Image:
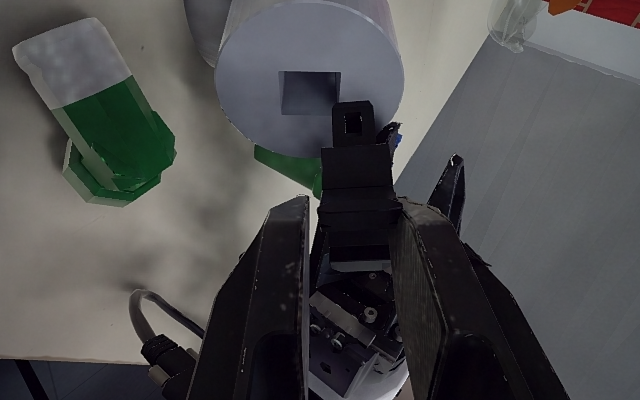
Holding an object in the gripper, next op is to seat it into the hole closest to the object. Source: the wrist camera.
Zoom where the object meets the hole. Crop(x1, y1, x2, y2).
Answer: crop(200, 20, 540, 360)
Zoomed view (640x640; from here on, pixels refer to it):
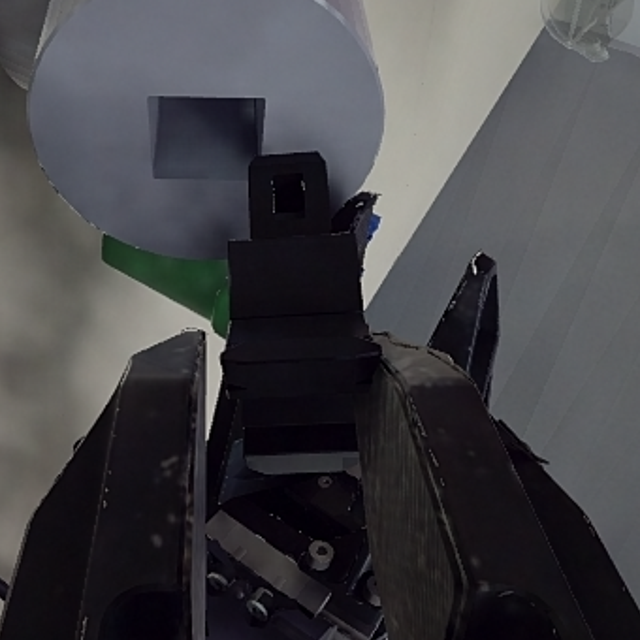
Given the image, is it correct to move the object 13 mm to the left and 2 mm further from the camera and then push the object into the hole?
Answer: Not yet. Swing the object's back end 11.3° nearer to the camera, pivoting on its leading end. Turn it 7.3° clockwise, as seen from its back end. Then make that move, and guide it straight in.
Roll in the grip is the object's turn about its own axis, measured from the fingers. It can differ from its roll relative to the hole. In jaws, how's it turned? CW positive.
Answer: -6.6°
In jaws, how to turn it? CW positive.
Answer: +6.6°
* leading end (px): x=286, y=168
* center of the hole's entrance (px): x=206, y=140
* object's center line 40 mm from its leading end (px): x=300, y=401
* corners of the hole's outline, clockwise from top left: x=147, y=95, x=266, y=98, x=259, y=180, x=152, y=178
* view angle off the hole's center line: 37.8°
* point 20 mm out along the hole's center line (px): x=205, y=222
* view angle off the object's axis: 51.4°
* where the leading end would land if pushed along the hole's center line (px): x=283, y=129
